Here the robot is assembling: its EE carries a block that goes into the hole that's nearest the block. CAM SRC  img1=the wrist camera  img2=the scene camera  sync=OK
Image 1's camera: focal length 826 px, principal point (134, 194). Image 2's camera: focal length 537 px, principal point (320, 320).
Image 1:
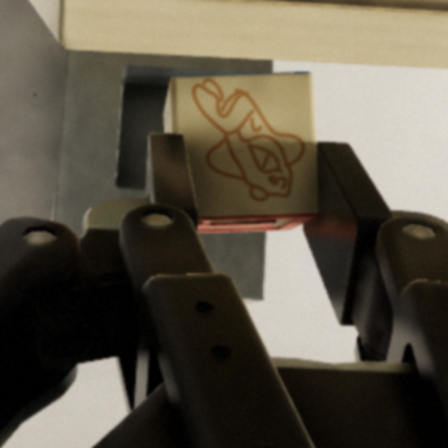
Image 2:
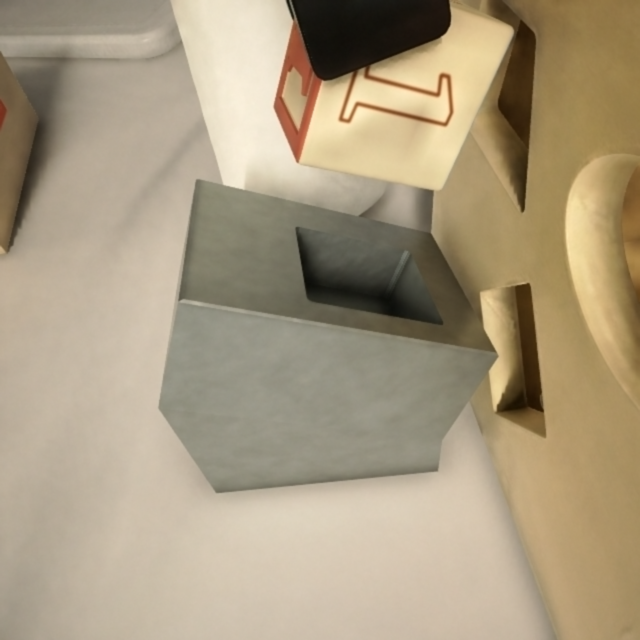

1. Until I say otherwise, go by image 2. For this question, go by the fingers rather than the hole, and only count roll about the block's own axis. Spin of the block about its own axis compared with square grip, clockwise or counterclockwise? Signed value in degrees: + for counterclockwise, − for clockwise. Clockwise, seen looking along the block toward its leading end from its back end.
4
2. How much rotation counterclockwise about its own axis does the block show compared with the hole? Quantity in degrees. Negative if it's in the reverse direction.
5
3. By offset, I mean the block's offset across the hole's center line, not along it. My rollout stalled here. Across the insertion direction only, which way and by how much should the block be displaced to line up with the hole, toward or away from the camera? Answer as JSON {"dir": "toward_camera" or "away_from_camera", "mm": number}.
{"dir": "away_from_camera", "mm": 15.0}
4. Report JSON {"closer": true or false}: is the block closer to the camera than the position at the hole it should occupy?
{"closer": true}
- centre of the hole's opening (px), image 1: (181, 129)
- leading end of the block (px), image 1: (227, 169)
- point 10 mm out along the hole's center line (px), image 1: (183, 120)
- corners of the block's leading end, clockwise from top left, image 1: (163, 109), (286, 106), (292, 230), (167, 234)
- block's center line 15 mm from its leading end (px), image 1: (235, 158)
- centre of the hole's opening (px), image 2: (365, 272)
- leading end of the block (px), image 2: (352, 149)
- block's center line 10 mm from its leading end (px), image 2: (368, 100)
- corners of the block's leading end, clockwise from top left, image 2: (271, 108), (395, 136), (443, 194), (295, 166)
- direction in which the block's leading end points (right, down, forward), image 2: [-0.27, 0.77, 0.58]
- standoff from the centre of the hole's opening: 34.1 mm
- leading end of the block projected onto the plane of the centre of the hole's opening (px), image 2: (306, 281)
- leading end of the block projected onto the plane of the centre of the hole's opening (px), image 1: (212, 192)
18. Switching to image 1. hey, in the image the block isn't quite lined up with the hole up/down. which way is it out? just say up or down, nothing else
down
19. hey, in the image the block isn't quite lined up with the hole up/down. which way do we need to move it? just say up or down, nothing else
up
